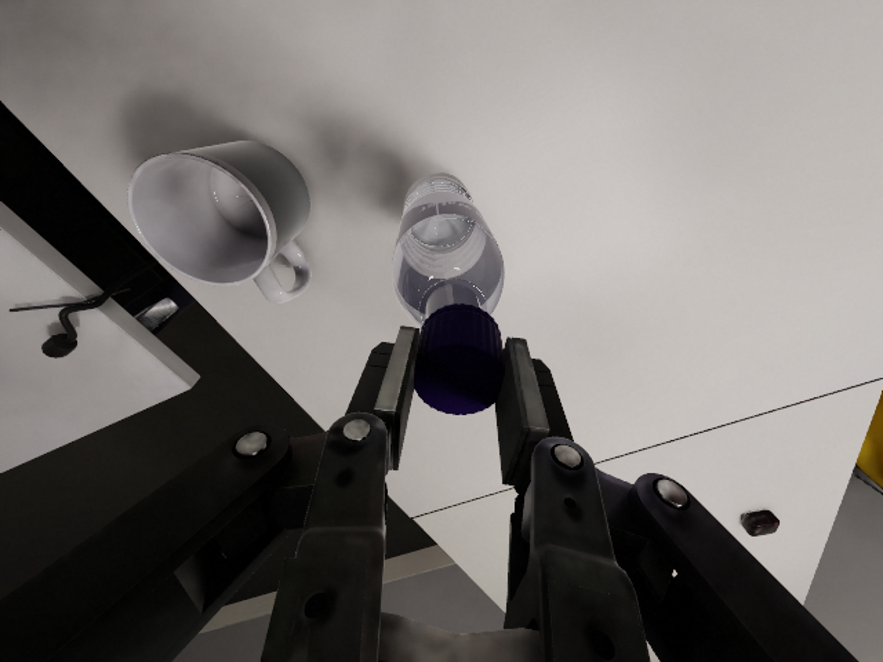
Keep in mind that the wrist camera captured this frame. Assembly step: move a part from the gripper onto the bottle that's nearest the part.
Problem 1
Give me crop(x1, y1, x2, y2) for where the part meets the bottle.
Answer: crop(370, 230, 560, 420)
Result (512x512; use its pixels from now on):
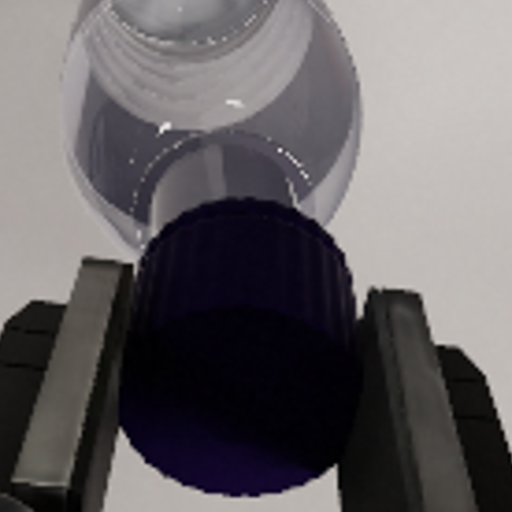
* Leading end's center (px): (243, 290)
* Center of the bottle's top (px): (224, 217)
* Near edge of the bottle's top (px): (211, 133)
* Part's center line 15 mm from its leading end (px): (240, 357)
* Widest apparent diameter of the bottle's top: 184 px
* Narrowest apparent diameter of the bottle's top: 158 px
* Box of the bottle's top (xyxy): [132, 133, 315, 292]
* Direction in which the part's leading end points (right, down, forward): [0.07, -0.54, 0.84]
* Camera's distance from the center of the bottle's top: 15.6 cm
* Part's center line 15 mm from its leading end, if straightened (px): (254, 358)
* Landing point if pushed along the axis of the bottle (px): (226, 185)
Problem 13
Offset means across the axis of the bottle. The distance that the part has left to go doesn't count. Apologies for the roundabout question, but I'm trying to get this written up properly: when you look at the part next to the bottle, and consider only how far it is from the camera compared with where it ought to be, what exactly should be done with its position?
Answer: Move it farther from the camera
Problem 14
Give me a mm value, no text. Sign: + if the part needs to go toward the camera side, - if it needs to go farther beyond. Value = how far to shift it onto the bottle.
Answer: -6
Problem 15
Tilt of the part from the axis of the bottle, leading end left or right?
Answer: Right
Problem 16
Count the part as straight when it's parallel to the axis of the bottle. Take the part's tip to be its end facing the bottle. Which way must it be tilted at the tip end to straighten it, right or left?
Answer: left
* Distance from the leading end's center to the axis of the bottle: 6 mm
